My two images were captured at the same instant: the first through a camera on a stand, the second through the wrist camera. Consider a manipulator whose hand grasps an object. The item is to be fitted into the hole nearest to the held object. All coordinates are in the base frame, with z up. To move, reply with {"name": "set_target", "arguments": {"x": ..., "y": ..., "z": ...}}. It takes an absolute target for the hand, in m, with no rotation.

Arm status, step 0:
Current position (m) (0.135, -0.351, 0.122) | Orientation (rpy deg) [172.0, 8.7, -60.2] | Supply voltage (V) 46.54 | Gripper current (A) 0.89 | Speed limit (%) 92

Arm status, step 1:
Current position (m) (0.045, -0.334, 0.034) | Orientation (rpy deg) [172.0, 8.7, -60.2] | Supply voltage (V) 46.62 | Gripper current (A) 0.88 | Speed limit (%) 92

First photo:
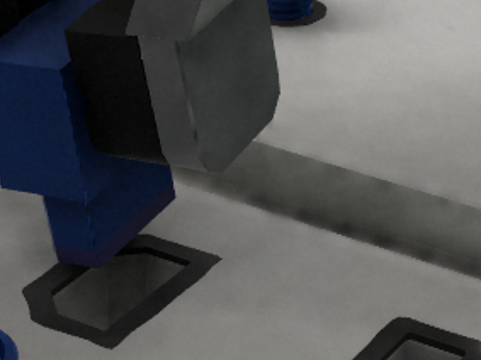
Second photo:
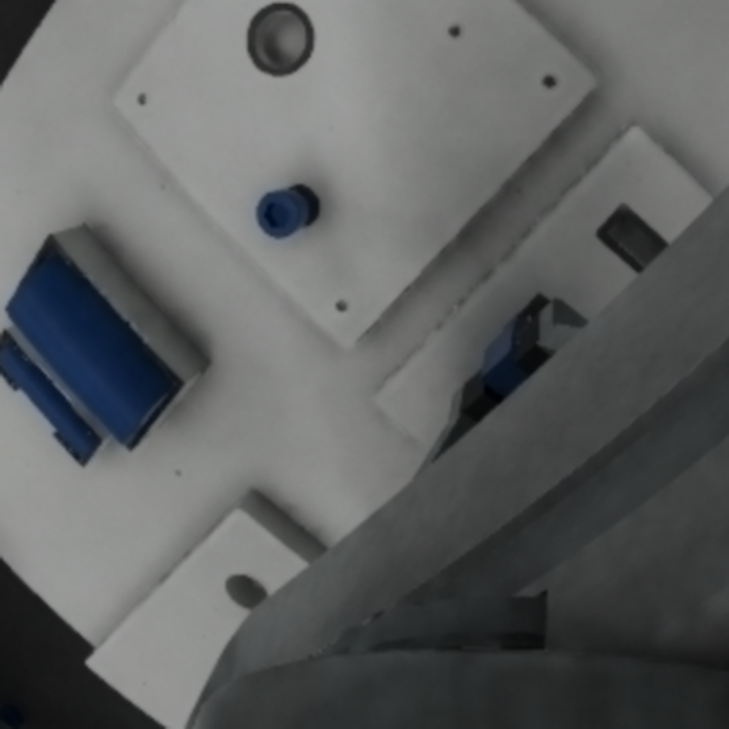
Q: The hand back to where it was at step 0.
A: {"name": "set_target", "arguments": {"x": 0.135, "y": -0.351, "z": 0.122}}

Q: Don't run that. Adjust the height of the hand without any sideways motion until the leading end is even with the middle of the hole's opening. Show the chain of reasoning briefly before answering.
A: Now at (0.045, -0.334, 0.034)
Move by (0.000, 0.000, -0.004)
x: 0.045 + 0.000 = 0.045
y: -0.334 + 0.000 = -0.334
z: 0.034 - 0.004 = 0.030
Final answer: {"name": "set_target", "arguments": {"x": 0.045, "y": -0.334, "z": 0.030}}

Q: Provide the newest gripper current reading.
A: 0.88 A
